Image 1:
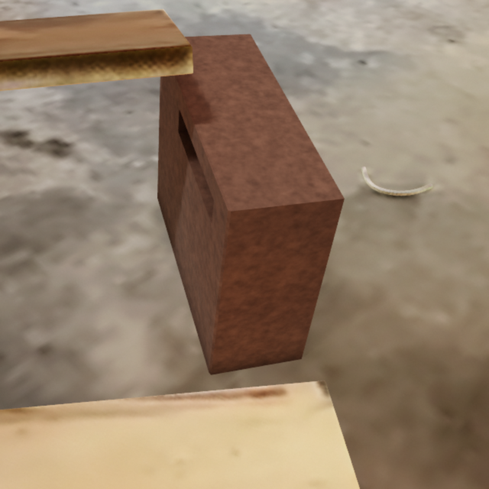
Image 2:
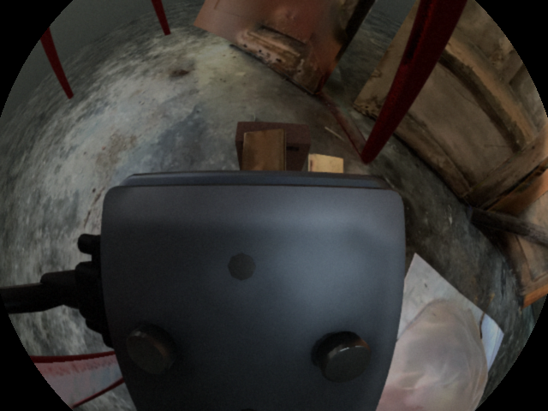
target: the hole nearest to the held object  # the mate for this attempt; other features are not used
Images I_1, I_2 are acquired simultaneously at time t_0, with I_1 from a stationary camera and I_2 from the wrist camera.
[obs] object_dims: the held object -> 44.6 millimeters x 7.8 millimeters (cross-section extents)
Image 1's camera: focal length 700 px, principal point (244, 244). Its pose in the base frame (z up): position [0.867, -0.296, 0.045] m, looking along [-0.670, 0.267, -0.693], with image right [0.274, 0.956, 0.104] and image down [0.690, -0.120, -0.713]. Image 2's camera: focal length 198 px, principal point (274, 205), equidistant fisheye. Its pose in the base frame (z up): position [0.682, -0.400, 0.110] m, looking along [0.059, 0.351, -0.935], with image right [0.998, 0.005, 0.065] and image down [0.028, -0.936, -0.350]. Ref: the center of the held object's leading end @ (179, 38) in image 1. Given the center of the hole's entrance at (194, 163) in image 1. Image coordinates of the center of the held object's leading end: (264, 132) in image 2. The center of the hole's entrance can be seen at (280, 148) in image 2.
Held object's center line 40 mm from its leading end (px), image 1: (39, 50)
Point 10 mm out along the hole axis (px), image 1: (162, 166)
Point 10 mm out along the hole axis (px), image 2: (280, 154)
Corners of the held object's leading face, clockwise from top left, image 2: (244, 132), (284, 127), (285, 132), (246, 136)
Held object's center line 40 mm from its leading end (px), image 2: (263, 163)
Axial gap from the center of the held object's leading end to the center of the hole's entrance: 1.6 mm
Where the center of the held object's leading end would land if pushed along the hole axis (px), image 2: (264, 131)
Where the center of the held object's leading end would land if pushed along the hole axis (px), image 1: (184, 38)
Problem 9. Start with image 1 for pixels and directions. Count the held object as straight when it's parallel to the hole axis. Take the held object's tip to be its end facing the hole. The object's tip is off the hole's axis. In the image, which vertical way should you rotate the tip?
Down
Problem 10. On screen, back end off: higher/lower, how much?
Lower, 2°
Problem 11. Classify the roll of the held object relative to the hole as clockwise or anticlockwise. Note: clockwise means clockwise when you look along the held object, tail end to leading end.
Anticlockwise
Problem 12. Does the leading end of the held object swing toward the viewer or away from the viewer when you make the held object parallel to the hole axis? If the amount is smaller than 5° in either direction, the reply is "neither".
neither
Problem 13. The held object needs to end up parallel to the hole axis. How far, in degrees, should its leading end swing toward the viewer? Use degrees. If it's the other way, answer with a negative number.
-1
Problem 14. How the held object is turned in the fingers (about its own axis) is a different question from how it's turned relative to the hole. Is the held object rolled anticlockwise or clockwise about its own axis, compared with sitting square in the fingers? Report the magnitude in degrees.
Anticlockwise, 13°
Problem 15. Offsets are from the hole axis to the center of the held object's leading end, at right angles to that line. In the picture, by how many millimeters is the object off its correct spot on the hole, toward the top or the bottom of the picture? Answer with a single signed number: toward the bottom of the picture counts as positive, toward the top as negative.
-36.7 mm
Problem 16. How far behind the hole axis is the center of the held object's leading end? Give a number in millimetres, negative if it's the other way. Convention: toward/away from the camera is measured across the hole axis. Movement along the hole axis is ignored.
-0.4
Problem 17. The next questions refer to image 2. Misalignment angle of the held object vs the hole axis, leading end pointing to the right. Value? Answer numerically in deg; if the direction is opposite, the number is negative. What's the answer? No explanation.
0
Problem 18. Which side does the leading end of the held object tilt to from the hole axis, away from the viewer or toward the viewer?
Toward
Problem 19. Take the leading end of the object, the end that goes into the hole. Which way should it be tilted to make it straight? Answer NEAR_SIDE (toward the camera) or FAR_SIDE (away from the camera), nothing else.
FAR_SIDE
